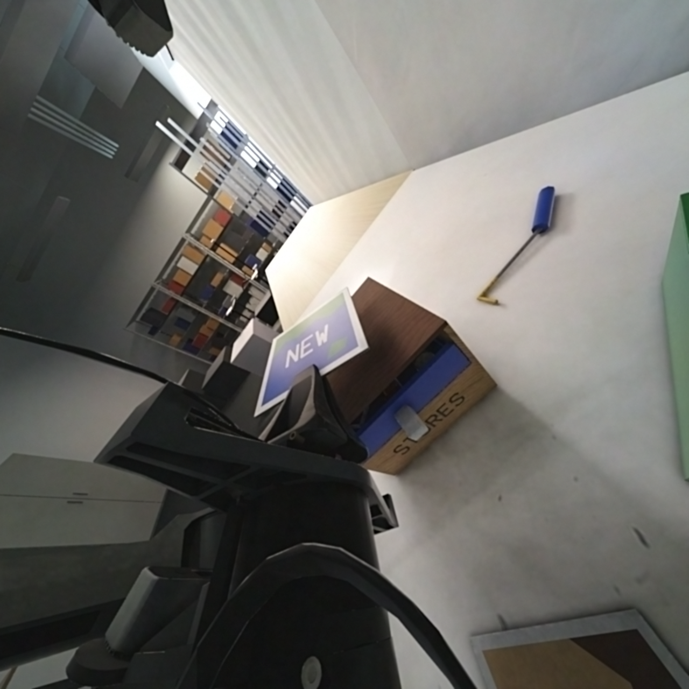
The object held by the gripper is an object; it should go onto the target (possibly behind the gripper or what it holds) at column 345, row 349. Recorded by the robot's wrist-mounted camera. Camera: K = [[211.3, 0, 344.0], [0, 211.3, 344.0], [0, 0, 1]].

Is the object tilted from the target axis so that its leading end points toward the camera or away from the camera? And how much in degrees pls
Away, 1°

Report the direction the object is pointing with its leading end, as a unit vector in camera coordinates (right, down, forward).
[0.57, 0.62, 0.55]

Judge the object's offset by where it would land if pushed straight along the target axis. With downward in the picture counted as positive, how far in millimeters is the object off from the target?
+15.2 mm

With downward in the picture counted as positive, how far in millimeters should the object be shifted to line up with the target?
-15.2 mm

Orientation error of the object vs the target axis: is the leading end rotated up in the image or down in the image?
Down

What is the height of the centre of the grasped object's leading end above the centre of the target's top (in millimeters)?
44.7 mm

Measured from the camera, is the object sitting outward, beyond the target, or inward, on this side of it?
Inward

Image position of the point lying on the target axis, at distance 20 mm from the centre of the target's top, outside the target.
(332, 341)

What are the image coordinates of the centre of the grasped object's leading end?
(309, 343)

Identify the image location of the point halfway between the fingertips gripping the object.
(308, 376)

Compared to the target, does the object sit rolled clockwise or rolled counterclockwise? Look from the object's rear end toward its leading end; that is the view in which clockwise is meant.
Clockwise

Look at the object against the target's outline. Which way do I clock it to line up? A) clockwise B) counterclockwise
B

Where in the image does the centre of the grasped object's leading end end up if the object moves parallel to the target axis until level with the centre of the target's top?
(340, 362)
